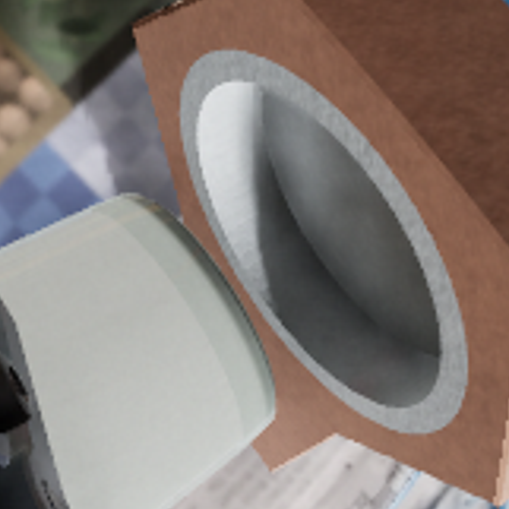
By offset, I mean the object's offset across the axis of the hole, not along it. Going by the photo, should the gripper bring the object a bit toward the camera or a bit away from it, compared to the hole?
A bit toward the camera, 38 mm.
